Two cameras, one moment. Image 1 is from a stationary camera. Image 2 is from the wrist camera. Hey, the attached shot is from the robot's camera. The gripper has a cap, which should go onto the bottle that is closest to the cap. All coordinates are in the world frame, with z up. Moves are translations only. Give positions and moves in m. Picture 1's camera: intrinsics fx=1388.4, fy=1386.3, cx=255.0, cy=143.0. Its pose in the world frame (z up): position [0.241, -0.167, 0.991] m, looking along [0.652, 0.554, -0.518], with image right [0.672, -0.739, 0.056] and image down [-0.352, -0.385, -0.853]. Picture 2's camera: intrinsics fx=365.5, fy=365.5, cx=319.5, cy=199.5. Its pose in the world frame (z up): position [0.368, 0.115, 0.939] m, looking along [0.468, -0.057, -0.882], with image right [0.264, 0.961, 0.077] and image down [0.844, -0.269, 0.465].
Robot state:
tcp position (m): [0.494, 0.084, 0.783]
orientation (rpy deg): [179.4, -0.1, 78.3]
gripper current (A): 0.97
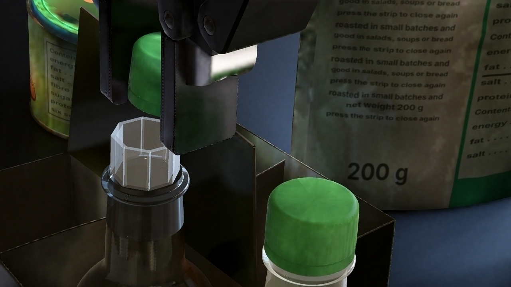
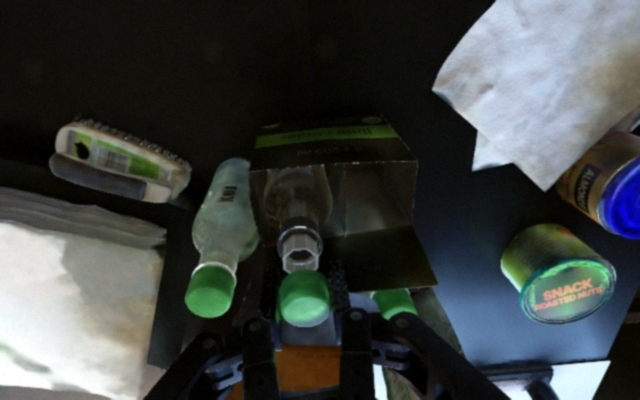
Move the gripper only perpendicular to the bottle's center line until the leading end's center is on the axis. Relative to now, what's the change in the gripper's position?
[-0.009, 0.001, 0.000]
